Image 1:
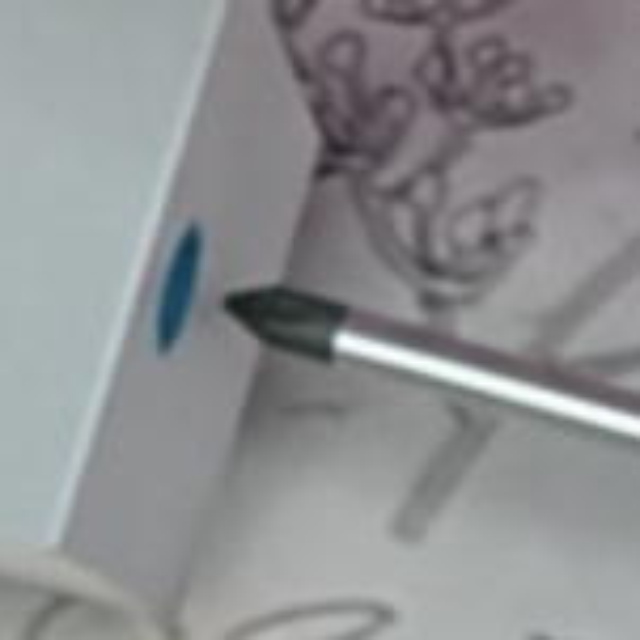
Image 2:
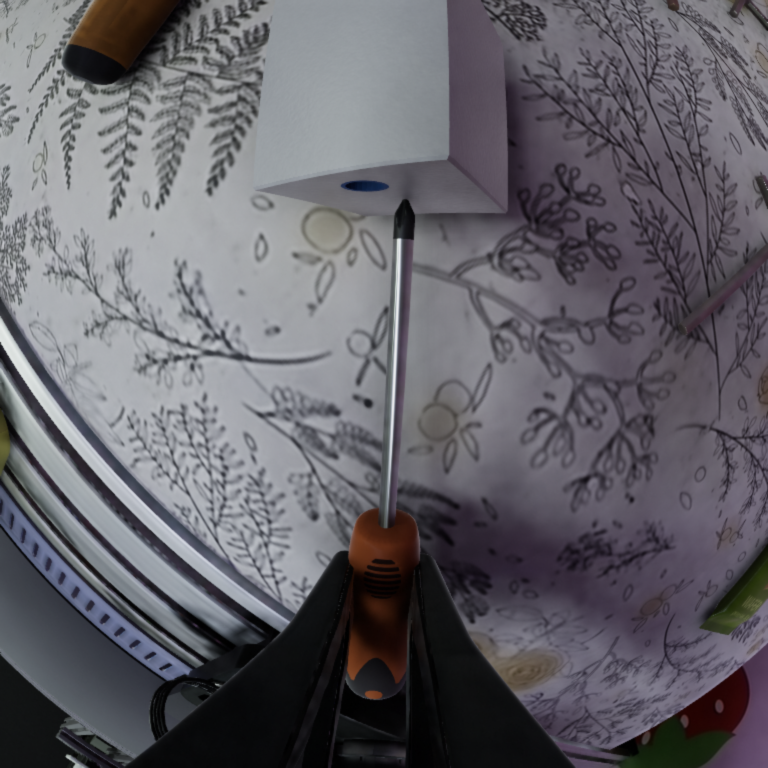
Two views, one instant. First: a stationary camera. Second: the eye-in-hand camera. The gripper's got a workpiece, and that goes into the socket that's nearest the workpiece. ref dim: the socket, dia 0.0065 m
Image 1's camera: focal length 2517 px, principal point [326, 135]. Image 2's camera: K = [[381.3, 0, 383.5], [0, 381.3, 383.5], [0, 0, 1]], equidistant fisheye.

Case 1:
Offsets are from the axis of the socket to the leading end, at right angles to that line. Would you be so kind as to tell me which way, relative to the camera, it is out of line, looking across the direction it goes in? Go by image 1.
Away from the camera
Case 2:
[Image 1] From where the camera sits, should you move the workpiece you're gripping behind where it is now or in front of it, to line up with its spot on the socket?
In front
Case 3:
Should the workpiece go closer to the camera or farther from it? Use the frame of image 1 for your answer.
Closer
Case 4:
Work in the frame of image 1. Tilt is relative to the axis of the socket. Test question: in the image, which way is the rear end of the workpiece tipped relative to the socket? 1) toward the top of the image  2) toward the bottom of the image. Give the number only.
2
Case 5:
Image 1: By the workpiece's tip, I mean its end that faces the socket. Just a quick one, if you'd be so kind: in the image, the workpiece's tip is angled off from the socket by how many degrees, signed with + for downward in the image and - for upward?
-2°
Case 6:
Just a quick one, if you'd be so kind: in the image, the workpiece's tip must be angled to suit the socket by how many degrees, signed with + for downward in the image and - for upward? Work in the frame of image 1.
+2°
